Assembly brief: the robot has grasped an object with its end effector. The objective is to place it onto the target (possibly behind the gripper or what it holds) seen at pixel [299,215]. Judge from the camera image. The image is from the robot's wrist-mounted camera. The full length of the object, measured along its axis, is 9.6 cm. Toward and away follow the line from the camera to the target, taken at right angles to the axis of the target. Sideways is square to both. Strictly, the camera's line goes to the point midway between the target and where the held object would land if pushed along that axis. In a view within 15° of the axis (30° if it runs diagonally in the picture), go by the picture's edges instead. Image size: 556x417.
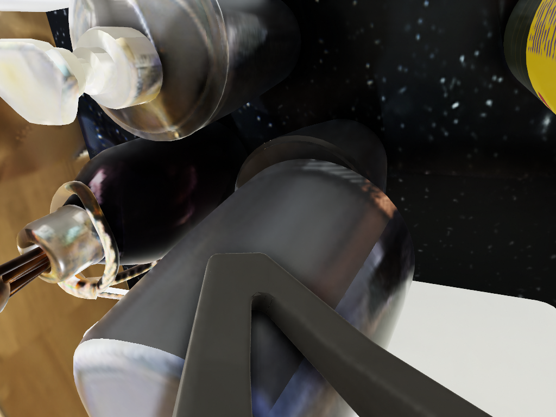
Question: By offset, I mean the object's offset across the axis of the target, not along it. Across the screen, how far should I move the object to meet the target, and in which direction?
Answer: 16 mm to the left
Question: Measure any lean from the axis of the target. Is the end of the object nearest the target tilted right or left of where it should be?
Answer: right
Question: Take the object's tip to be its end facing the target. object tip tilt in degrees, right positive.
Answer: 2
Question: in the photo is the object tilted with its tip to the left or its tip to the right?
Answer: right
